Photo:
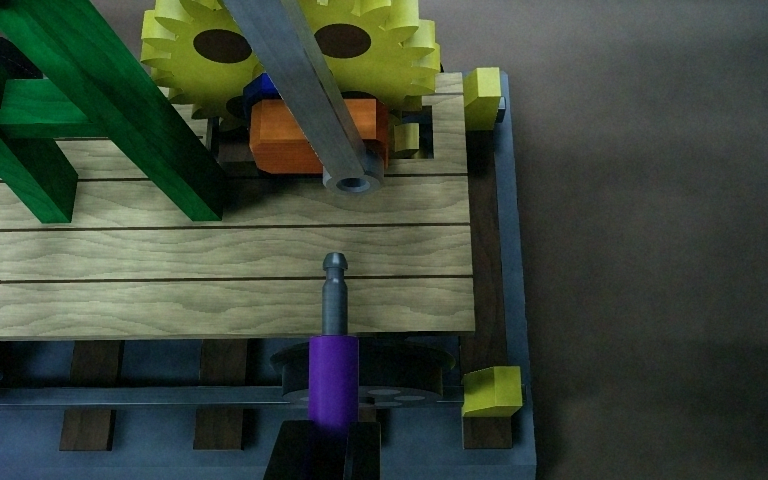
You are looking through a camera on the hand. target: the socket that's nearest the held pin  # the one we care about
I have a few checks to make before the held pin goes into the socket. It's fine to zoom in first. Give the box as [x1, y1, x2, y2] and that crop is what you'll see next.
[180, 100, 480, 400]
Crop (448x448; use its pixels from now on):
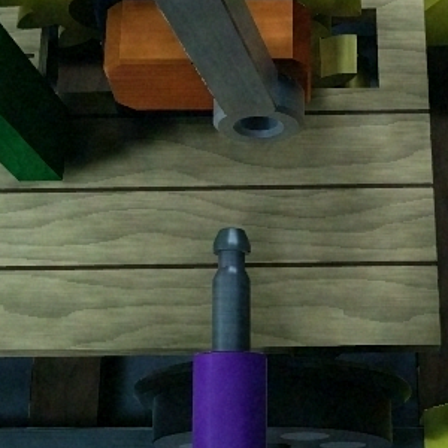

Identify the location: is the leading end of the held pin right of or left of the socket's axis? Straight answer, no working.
left

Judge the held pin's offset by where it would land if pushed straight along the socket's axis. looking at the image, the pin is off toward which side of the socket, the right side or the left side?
the left side

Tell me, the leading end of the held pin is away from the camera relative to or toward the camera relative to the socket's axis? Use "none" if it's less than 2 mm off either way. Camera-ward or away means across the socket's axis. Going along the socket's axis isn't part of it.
none

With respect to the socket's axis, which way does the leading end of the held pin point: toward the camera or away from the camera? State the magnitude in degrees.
5.7° toward

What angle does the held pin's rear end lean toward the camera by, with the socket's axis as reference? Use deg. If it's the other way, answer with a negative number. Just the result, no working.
-5.7
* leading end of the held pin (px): (231, 230)
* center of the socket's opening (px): (258, 126)
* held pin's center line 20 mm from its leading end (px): (230, 357)
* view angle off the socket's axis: 66.1°
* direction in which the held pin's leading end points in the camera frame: [-0.01, -0.97, 0.24]
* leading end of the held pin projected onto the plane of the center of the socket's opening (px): (233, 125)
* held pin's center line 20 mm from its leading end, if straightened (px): (229, 354)
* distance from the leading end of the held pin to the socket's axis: 4.1 mm
